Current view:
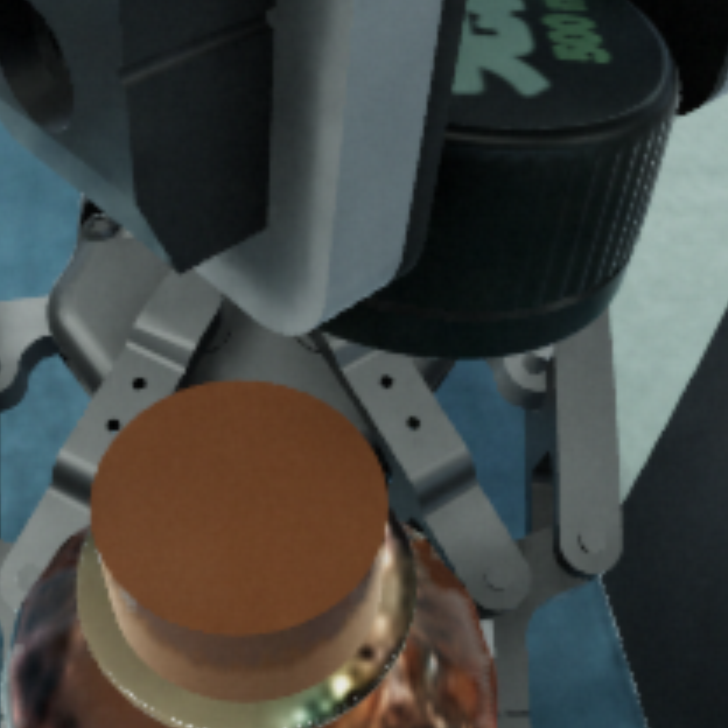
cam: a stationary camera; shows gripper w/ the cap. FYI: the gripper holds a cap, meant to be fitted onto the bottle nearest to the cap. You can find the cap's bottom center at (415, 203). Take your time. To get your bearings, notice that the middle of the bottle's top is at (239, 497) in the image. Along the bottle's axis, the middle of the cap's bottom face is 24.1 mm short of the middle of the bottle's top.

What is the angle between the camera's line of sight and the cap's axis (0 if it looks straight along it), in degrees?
53.0°

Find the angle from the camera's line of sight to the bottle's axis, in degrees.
32.1°

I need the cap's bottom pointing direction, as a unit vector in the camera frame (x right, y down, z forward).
[0.01, 0.55, 0.84]

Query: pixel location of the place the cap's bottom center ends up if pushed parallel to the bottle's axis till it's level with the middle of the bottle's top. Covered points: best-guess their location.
(383, 409)

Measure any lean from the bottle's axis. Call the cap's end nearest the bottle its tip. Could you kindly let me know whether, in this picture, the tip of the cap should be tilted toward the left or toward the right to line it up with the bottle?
The tip should be tilted toward the right.

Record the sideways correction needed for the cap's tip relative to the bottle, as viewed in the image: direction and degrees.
Right, 2.0°

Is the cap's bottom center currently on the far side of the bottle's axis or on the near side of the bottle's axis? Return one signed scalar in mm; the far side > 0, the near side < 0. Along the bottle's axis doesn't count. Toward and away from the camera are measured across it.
10.4

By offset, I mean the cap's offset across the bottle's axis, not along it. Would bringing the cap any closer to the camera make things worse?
No

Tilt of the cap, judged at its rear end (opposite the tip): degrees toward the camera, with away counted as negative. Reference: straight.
-3.2°

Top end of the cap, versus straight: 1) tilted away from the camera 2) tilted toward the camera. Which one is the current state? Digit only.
1
